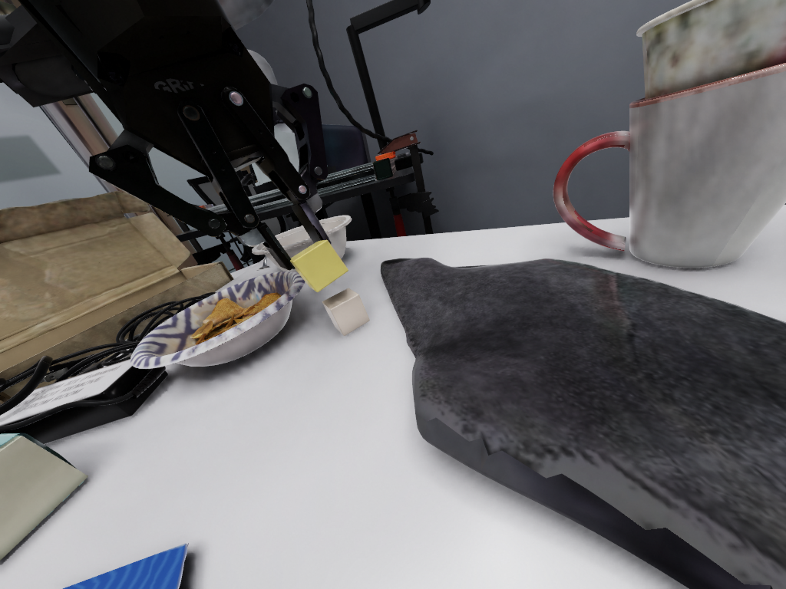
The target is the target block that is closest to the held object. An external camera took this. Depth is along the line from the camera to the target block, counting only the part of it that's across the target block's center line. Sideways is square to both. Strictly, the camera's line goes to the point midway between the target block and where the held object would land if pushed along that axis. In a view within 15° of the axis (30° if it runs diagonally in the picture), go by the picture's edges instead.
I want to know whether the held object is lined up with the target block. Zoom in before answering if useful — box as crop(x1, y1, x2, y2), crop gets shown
crop(270, 220, 380, 330)
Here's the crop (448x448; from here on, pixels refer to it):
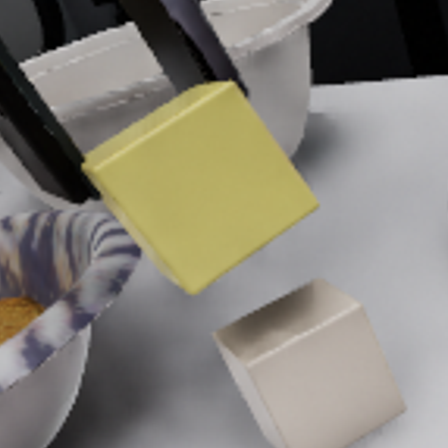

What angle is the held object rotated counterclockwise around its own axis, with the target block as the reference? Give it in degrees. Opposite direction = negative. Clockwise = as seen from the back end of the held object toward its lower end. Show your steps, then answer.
Across its lower end, its midline runs from (176, 286) to (299, 200)
Matched to the target block, that would run from (177, 286) to (299, 200)
So it's rolled about 1° clockwise
Final answer: -1

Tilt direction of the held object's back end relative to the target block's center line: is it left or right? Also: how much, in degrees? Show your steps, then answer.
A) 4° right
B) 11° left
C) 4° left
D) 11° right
Lower end at (239, 242)
20 mm back along its center line: (180, 157)
If it were straight, that would be at (199, 150)
The difference has a component of 21.0 px left
At about 5.4 px/mm, that's 21.0 / 5.4 = 3.9 mm
Its back end leans asin(3.9 / 20) = 11° that way, so its lower end points right
Final answer: B

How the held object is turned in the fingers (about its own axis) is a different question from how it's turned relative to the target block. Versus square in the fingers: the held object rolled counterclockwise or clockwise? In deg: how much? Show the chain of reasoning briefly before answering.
Across its lower end, its midline runs from (176, 286) to (299, 200)
Square in the fingers, that would run from (178, 287) to (297, 200)
So it's rolled about 6° clockwise
Final answer: Clockwise, 6°

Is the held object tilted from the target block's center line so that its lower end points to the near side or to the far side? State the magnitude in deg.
Near side, 6°

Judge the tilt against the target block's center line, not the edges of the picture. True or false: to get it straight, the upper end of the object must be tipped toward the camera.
True

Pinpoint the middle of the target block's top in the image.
(284, 317)

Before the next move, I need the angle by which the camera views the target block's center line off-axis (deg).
66°

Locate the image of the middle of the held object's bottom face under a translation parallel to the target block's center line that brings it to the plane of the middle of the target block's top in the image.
(273, 319)
